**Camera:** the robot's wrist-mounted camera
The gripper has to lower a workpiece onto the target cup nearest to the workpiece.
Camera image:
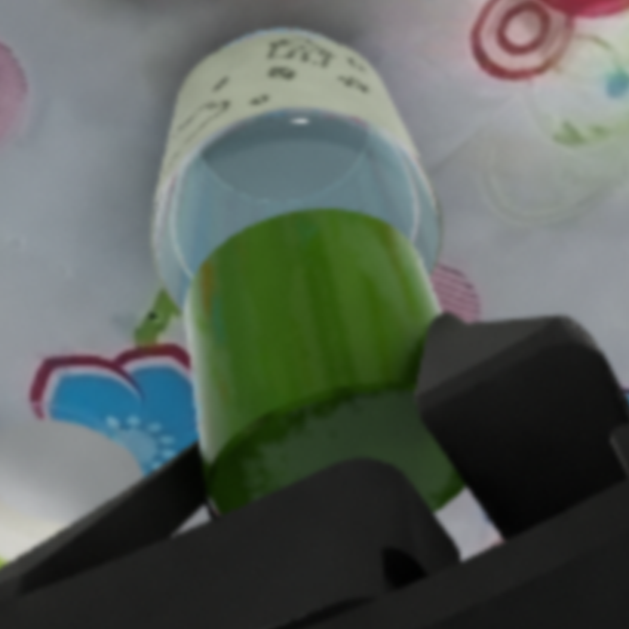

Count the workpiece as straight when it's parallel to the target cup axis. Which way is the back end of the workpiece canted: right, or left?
It's canted right.
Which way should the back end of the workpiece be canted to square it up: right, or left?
It should be canted left.
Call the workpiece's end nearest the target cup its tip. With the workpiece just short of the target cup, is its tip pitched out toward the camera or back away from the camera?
Out toward the camera
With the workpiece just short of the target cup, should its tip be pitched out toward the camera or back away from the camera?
Back away from the camera
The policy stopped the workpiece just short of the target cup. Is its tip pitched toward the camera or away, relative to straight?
Its tip is pitched toward the camera.
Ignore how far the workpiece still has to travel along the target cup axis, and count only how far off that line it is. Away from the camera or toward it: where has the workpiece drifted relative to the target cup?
Away from it
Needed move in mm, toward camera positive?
3.7 mm
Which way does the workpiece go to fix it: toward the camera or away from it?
Toward the camera, 3.7 mm.
